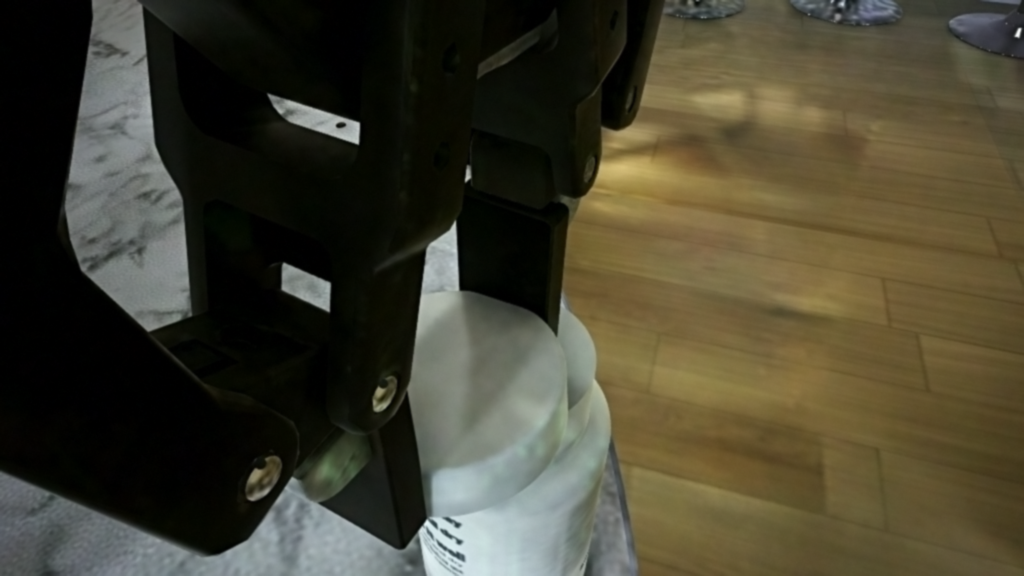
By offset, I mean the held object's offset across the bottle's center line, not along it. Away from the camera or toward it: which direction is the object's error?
Toward the camera.
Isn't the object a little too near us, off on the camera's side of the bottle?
Yes
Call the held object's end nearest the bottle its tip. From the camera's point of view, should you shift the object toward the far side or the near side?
The far side
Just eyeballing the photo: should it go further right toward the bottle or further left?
It should go further right.
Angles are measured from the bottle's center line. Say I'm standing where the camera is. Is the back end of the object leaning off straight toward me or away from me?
Away
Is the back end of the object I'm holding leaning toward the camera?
No.
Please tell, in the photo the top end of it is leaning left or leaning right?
left
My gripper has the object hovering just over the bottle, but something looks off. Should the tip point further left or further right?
Further left.
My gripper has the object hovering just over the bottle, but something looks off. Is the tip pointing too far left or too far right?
Too far right.
